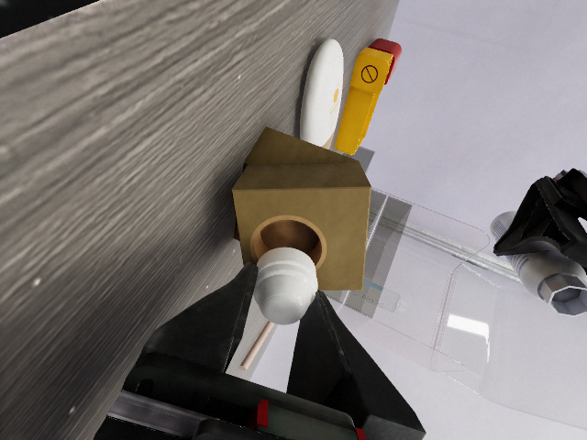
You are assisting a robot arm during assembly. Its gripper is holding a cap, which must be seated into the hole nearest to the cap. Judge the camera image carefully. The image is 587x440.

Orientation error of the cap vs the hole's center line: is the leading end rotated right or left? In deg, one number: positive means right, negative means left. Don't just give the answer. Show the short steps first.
Leading end at (285, 271)
30 mm back along its center line: (282, 312)
If it were straight, that would be at (280, 311)
The difference has a component of 1.5 px right
At about 2.11 px/mm, that's 1.5 / 2.11 = 0.7 mm
Its tail end leans asin(0.7 / 30) = 1° that way, so its leading end points left
Final answer: -1

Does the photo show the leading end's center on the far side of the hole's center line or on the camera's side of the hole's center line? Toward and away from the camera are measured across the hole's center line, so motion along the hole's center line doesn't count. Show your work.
Leading end at (285, 271), hole at (288, 249)
Gap along the axis ≈ 1.7 mm
Pushed straight in, it lands at (286, 269)
Its miss has a component of 20.5 px away from the camera
Scale that way ≈ 1.45 px/mm
Offset = 20.5 / 1.45 = 14.1 mm
Final answer: far side

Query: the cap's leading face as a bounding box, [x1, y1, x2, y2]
[256, 247, 315, 294]

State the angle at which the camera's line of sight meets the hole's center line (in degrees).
34

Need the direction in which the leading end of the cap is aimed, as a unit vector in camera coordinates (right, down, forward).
[0.04, -0.48, 0.88]
